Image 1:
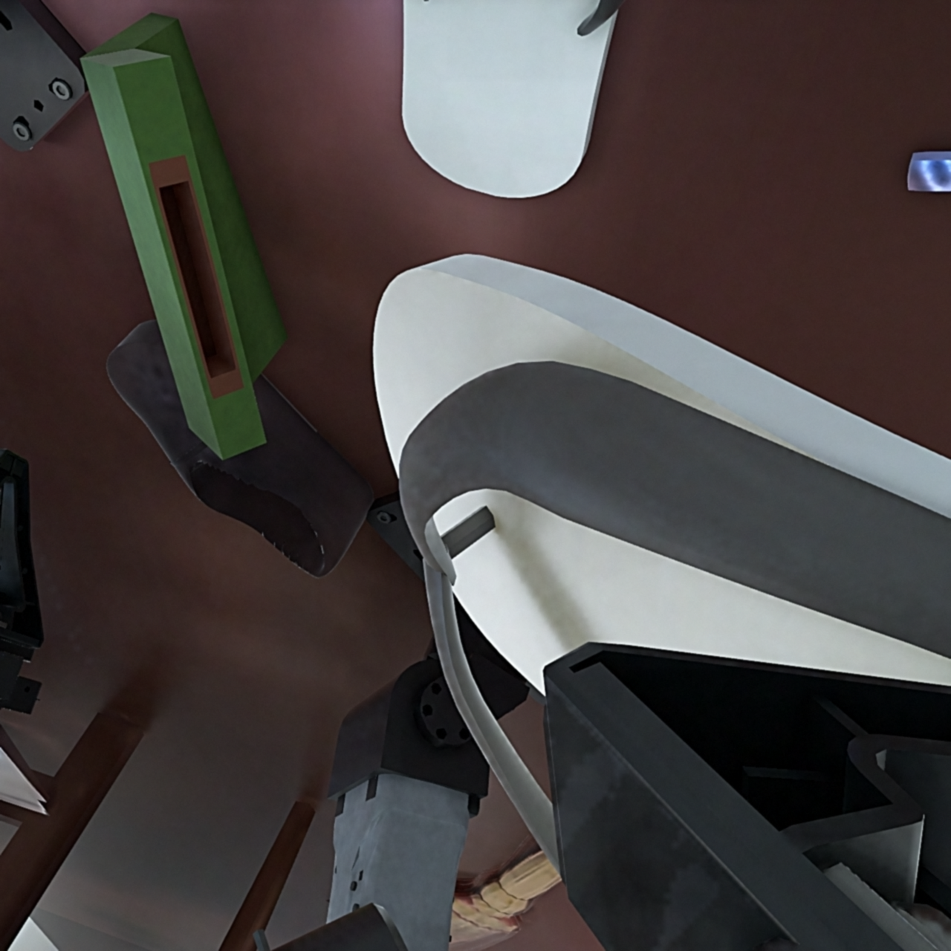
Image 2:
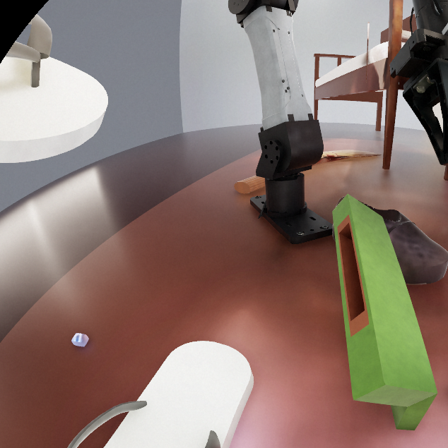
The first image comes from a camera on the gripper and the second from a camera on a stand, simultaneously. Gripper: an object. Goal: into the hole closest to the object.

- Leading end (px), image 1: [400, 416]
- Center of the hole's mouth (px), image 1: [200, 284]
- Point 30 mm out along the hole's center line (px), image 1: [229, 303]
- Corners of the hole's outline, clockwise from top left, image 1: [158, 188], [188, 180], [237, 369], [210, 378]
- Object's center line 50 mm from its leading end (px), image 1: [497, 475]
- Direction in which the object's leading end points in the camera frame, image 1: [-0.51, -0.32, 0.80]
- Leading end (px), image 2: [90, 130]
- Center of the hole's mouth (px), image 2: [349, 264]
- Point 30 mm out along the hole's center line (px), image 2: [310, 244]
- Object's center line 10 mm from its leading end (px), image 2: [77, 124]
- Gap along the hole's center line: 173.4 mm
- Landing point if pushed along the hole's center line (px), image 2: [360, 266]
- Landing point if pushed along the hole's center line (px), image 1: [173, 267]
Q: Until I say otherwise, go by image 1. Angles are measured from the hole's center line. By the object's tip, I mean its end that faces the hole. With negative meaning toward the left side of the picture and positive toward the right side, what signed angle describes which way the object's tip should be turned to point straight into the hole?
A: -5°
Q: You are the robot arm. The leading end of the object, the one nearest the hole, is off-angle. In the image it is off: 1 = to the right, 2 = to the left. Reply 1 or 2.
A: 1
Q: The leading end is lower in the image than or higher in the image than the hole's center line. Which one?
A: Higher
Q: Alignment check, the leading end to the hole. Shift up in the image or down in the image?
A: Down
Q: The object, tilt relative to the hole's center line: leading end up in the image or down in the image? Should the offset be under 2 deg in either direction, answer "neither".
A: Down
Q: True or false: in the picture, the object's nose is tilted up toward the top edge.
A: False
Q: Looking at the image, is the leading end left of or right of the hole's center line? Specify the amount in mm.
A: Left, 9.9 mm
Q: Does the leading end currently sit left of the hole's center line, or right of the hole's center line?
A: Left
